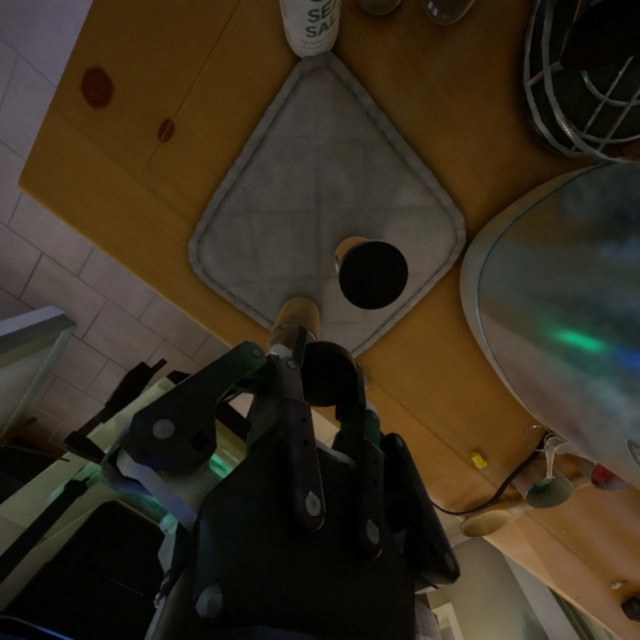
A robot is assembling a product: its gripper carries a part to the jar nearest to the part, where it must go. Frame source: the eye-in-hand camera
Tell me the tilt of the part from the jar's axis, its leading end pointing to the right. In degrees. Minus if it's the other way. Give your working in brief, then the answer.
Leading end at (321, 370)
10 mm back along its center line: (322, 380)
If it were straight, that would be at (321, 379)
The difference has a component of 0.5 px to the right
At about 1.65 px/mm, that's 0.5 / 1.65 = 0.3 mm
Its rear end leans asin(0.3 / 10) = 2° that way, so its leading end points to the left
So: -2

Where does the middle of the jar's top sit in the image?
(291, 355)

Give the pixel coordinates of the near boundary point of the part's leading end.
(326, 340)

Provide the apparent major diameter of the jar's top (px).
50 px

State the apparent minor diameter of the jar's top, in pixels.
43 px

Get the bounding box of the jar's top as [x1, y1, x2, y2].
[266, 333, 316, 376]

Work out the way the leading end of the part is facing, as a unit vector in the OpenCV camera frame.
[-0.02, -0.42, 0.91]

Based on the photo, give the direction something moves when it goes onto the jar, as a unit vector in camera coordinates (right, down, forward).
[0.00, -0.36, 0.93]

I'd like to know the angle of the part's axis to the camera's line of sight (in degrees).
37°

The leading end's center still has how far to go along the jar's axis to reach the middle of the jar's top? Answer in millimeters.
17.9 mm

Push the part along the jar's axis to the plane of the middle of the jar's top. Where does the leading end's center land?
(321, 356)

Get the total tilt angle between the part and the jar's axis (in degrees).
4°
